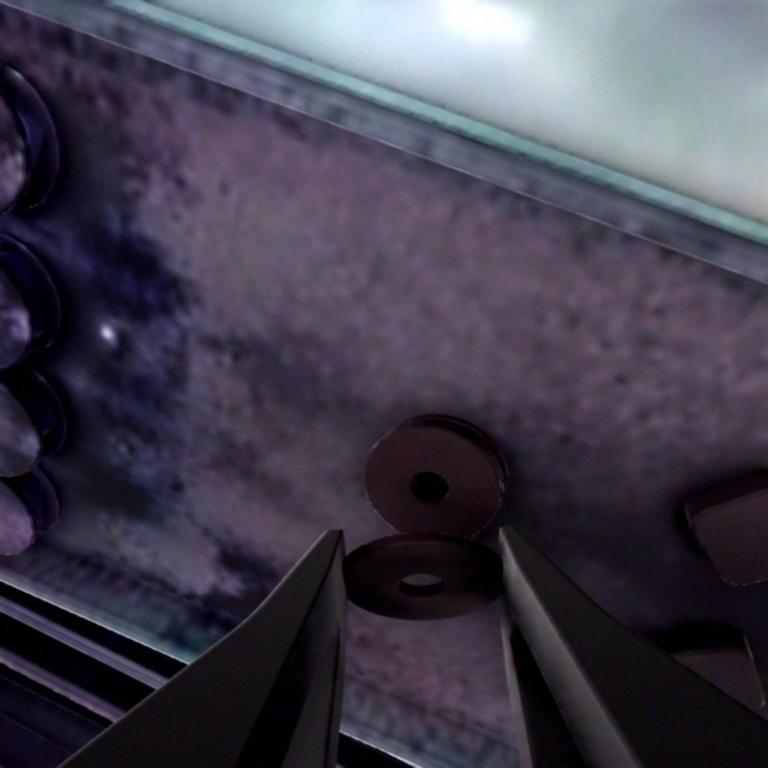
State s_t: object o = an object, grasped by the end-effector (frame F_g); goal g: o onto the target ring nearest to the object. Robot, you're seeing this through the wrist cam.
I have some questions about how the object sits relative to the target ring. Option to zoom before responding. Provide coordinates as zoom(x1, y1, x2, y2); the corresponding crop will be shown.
zoom(230, 388, 610, 768)
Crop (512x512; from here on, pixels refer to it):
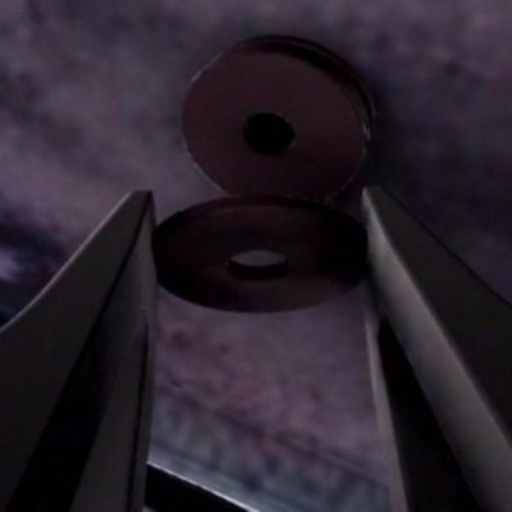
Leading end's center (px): [258, 250]
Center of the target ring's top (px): [269, 135]
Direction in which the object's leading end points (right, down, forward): [0.01, -0.72, 0.69]
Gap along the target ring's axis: 24.4 mm
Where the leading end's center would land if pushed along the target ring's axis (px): [287, 143]
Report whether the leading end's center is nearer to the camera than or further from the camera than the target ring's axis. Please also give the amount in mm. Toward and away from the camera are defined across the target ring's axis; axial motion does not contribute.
0.4 mm further
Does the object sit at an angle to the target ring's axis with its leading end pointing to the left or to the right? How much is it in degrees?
16° left
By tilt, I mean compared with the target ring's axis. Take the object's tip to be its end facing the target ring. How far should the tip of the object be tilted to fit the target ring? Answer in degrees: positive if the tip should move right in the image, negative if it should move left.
+16°
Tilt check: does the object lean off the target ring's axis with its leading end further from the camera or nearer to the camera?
Nearer
